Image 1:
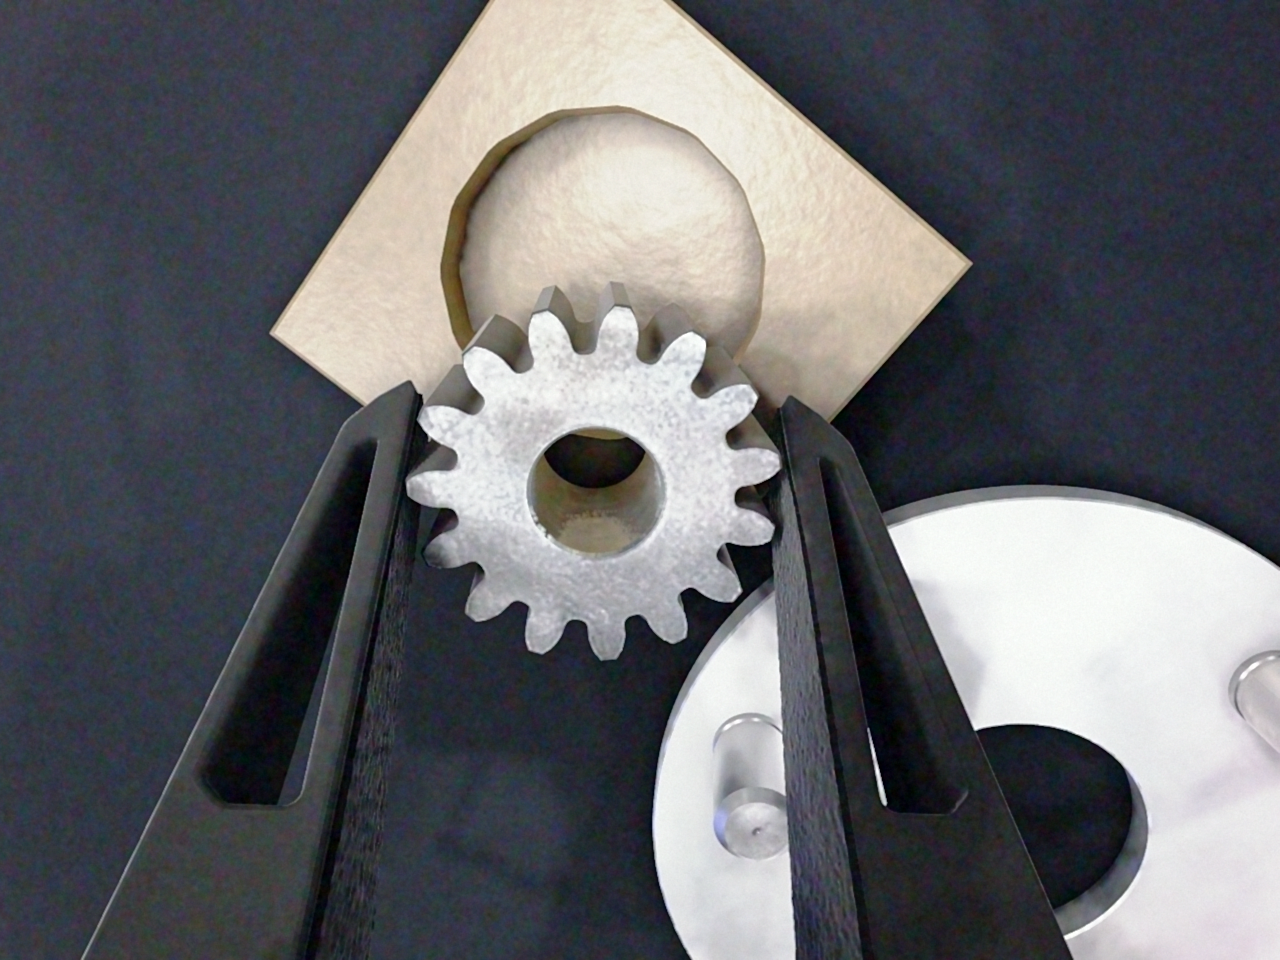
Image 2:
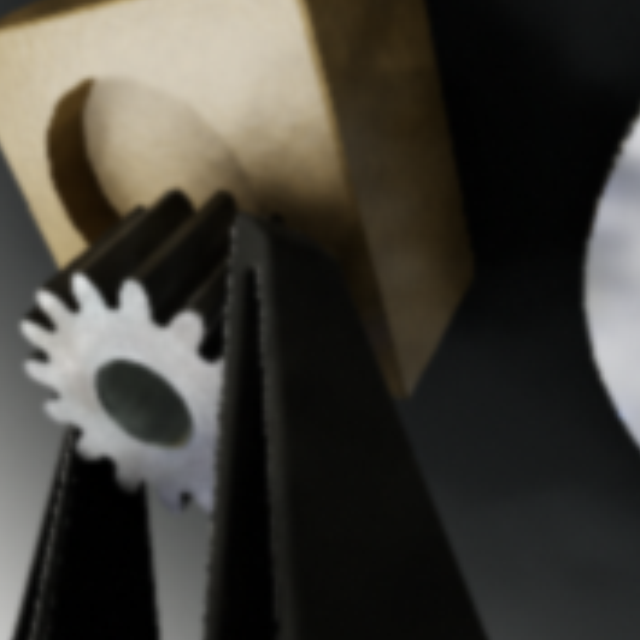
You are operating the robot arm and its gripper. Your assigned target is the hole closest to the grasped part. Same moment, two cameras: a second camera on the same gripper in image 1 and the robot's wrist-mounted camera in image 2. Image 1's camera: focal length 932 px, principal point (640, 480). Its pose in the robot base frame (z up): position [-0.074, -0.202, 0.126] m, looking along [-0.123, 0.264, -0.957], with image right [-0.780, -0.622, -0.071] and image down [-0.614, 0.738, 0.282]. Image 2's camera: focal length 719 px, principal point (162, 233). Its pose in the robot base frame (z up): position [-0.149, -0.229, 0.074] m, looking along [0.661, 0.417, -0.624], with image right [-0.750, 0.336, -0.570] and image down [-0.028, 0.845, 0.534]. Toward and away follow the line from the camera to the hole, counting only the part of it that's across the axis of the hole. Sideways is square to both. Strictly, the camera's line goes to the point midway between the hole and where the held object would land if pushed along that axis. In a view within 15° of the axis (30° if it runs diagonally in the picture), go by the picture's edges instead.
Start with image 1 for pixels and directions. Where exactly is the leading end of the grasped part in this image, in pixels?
(594, 436)
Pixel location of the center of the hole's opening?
(601, 280)
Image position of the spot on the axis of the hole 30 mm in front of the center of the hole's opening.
(569, 301)
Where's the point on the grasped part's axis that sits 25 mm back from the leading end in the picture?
(595, 493)
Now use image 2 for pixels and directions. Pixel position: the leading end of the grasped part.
(224, 304)
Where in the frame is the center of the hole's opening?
(147, 201)
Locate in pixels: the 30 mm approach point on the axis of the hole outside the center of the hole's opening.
(22, 309)
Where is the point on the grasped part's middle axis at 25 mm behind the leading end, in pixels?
(142, 405)
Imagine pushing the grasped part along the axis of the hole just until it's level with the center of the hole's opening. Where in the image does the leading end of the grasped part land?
(238, 288)
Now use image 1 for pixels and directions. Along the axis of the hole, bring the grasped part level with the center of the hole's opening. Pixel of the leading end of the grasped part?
(598, 429)
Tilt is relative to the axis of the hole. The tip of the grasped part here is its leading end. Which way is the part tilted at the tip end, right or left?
Left
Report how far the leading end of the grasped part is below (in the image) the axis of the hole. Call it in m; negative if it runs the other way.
0.0208
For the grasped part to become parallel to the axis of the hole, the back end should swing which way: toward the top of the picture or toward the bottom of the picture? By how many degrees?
Up, 1°
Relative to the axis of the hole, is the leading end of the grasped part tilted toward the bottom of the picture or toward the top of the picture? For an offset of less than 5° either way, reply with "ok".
ok
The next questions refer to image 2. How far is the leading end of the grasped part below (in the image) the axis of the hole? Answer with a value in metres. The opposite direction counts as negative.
0.0208
